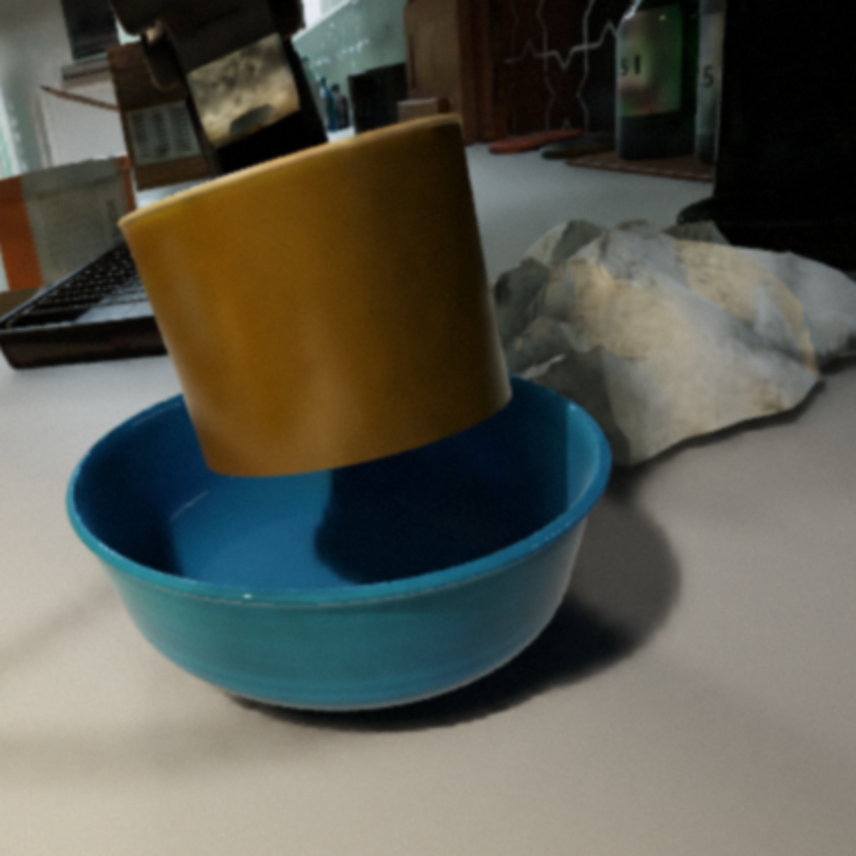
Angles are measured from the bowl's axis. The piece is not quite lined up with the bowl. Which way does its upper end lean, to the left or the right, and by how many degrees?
To the left, 7°
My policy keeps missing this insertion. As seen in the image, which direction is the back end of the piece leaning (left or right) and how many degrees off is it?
Left, 7 degrees
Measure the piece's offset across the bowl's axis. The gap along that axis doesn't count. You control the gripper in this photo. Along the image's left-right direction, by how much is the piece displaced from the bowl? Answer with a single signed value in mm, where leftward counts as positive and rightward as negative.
-9 mm
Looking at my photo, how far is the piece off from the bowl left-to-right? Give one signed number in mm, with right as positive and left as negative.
+9 mm
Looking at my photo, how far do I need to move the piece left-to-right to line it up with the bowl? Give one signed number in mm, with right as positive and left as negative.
-9 mm
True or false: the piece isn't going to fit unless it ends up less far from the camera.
False
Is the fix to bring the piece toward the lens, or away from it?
Away from the lens, 7 mm.
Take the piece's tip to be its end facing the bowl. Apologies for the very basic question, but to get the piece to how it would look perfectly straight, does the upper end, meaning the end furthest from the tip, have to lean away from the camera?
No
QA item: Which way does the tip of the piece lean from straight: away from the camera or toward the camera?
The tip leans 9° toward the camera.
